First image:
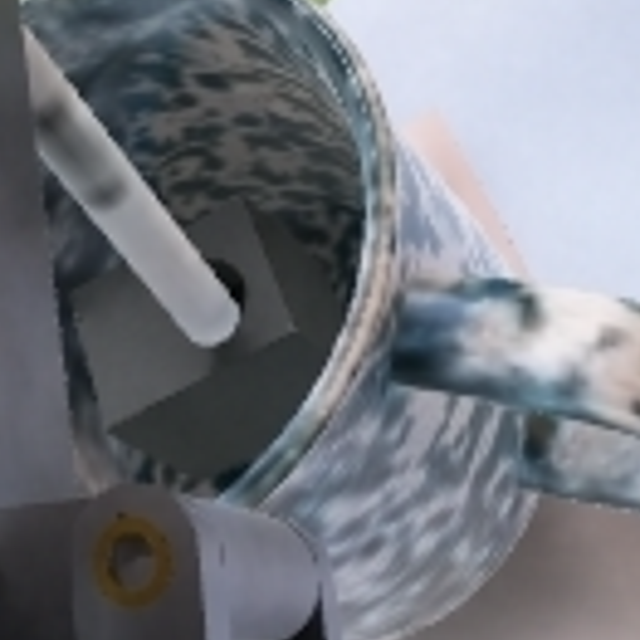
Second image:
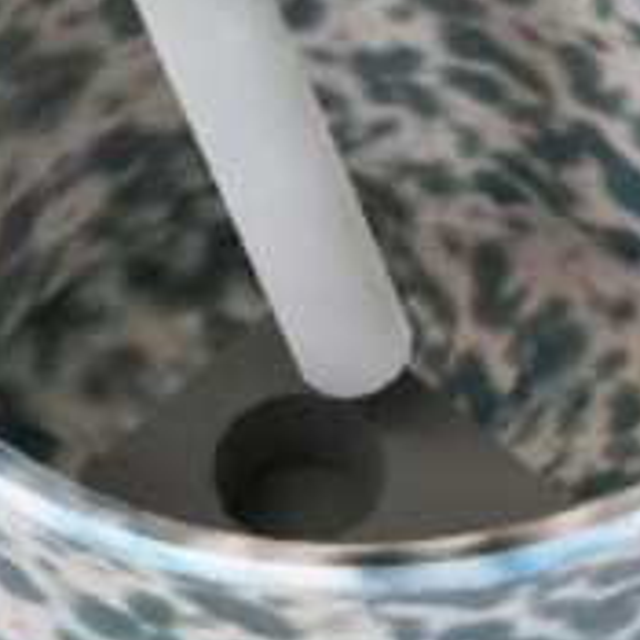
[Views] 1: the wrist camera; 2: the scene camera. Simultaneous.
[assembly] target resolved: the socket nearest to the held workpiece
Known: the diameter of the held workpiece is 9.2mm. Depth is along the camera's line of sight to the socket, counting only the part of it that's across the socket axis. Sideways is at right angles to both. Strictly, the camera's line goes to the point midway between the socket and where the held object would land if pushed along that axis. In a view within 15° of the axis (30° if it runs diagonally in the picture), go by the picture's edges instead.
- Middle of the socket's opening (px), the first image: [209, 298]
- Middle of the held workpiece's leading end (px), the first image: [217, 325]
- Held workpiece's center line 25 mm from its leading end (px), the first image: [149, 240]
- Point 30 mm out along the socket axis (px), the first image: [117, 229]
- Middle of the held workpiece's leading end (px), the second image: [358, 357]
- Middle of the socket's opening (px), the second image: [300, 468]
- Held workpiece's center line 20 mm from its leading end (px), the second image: [302, 227]
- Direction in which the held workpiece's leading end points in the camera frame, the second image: [0.13, 0.45, 0.89]
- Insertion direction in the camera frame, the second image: [-0.06, 0.48, 0.87]
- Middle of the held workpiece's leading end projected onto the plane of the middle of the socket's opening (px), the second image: [360, 392]
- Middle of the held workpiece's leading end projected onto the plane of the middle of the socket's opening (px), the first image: [231, 336]

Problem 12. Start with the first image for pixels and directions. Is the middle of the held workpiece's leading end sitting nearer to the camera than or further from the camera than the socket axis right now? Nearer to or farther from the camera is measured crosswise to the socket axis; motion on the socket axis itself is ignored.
Nearer

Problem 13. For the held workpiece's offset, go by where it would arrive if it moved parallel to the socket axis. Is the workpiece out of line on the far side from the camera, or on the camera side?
On the camera side, 7.7 mm.

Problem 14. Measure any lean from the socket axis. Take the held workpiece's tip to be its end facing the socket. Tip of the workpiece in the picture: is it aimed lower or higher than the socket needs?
lower

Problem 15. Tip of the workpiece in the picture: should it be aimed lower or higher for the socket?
higher
